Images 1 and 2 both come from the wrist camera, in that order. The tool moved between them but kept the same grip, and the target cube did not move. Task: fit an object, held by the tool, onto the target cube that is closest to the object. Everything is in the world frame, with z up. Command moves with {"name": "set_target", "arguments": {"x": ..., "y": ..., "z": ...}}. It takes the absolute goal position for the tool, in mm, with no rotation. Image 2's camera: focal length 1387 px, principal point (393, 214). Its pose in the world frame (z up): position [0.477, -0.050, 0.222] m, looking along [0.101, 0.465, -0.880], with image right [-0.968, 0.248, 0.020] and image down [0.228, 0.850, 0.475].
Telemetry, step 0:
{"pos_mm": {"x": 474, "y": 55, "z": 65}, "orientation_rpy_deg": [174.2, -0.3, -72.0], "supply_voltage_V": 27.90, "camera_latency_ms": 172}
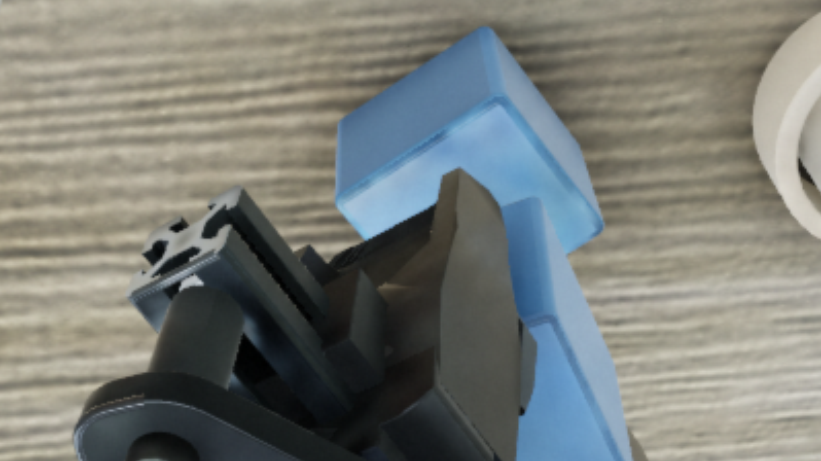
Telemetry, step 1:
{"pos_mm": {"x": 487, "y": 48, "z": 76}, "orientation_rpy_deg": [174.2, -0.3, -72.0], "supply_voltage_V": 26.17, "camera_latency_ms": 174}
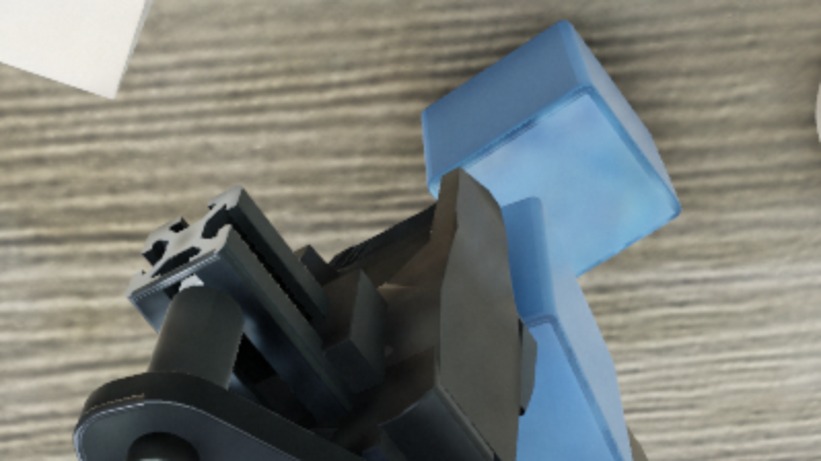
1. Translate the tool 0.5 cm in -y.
{"name": "set_target", "arguments": {"x": 487, "y": 43, "z": 76}}
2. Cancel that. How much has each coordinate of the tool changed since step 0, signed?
{"x": 13, "y": -7, "z": 11}
